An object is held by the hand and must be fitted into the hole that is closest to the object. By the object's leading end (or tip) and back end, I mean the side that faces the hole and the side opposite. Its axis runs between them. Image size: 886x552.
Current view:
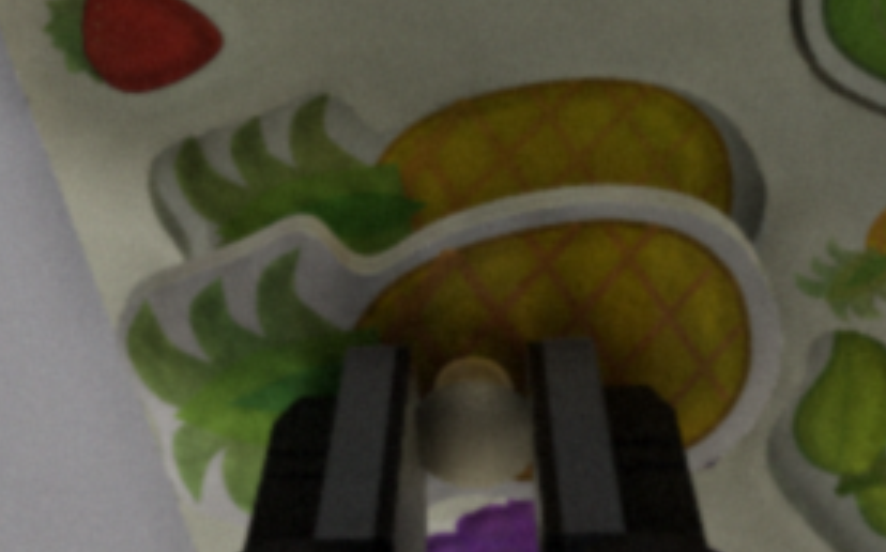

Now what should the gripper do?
Tilt the object's back end 3.6° left and 7.9° farther from the camera, pivoting on its leading end. Shift the object 0.8 mm left. Then slide it straight in.
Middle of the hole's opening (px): (455, 229)
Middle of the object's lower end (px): (449, 349)
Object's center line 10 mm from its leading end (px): (448, 406)
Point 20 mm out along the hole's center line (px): (441, 346)
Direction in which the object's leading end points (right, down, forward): [0.09, -0.46, 0.88]
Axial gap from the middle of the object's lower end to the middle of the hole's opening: 20.4 mm
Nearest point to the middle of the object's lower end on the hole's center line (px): (440, 349)
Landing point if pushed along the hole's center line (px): (463, 229)
